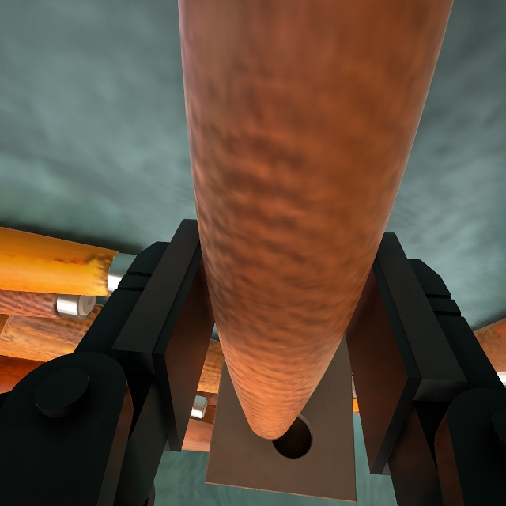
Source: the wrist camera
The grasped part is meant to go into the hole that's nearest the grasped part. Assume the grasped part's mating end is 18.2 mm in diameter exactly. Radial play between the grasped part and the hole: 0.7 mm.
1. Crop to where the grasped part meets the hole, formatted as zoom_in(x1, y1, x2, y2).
zoom_in(200, 330, 350, 480)
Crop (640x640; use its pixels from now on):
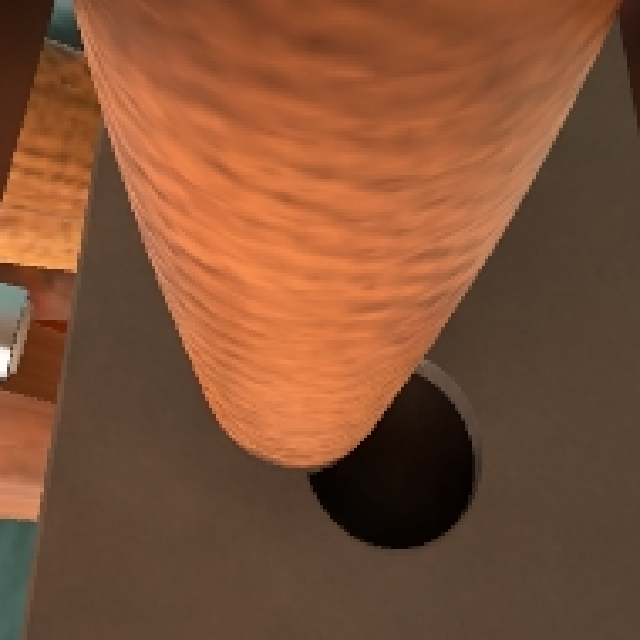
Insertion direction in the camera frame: [0.05, 0.55, 0.84]
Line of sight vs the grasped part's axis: 12°

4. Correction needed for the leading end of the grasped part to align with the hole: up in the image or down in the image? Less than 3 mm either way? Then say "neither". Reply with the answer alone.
Down

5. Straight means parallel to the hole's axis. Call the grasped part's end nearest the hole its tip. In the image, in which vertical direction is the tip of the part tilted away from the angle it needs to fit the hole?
Down

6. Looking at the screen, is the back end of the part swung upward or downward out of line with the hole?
upward
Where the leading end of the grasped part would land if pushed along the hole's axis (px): (294, 394)
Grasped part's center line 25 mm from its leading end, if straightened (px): (291, 346)
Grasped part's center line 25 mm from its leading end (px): (299, 329)
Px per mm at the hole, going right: 9.2
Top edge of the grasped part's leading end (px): (291, 307)

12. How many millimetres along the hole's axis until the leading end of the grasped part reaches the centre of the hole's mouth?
Can't tell exactly when looking along the axis: roughly 0 to 18 mm. A side view would help.
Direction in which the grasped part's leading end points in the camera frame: [0.01, 0.60, 0.80]
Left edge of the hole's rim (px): (302, 447)
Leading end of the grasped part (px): (293, 388)
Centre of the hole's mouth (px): (392, 446)
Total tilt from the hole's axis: 4°
